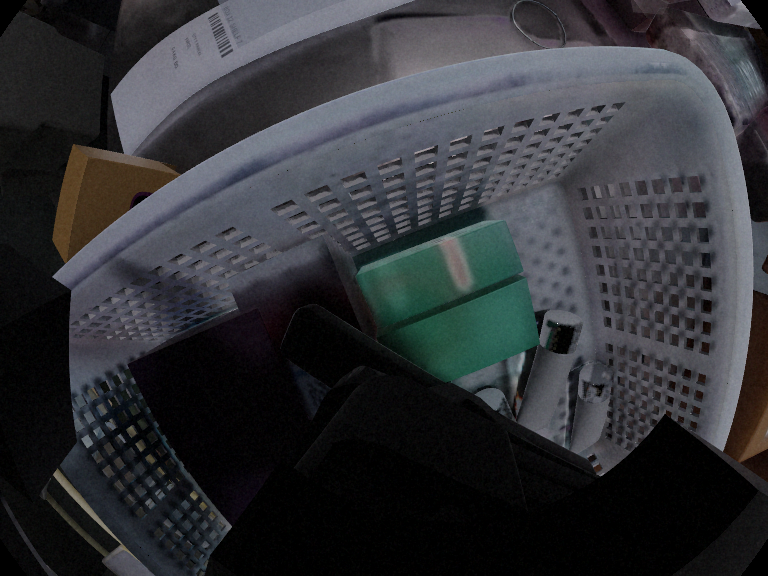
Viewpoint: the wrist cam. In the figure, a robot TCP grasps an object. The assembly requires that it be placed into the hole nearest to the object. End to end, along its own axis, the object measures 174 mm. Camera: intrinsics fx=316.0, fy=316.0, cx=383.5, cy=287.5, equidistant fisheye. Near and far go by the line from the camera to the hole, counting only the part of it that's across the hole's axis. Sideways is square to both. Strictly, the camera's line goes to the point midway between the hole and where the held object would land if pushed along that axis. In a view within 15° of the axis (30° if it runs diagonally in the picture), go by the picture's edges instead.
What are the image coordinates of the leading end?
(292, 326)
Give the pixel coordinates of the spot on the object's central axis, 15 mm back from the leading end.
(323, 346)
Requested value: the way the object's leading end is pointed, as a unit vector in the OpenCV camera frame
[-0.86, -0.49, 0.16]
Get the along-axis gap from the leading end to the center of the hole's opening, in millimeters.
119
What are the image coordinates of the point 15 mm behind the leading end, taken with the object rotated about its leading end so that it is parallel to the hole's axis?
(323, 346)
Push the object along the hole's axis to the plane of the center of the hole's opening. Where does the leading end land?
(140, 211)
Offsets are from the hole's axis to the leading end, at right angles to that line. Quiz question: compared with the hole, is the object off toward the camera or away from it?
Toward it
